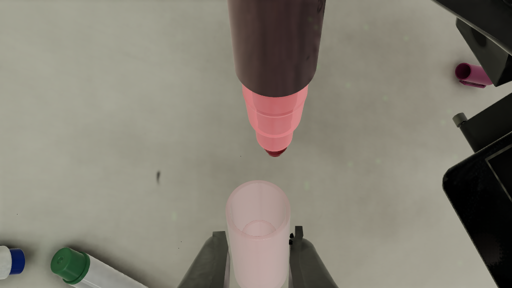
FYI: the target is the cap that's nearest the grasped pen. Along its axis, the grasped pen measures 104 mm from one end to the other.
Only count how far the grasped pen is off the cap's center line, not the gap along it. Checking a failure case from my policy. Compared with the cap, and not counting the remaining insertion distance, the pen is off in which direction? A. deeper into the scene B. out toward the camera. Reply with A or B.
A
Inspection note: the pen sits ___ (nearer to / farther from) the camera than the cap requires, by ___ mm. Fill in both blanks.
Farther from, 4.8 mm
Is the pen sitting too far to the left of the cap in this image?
No
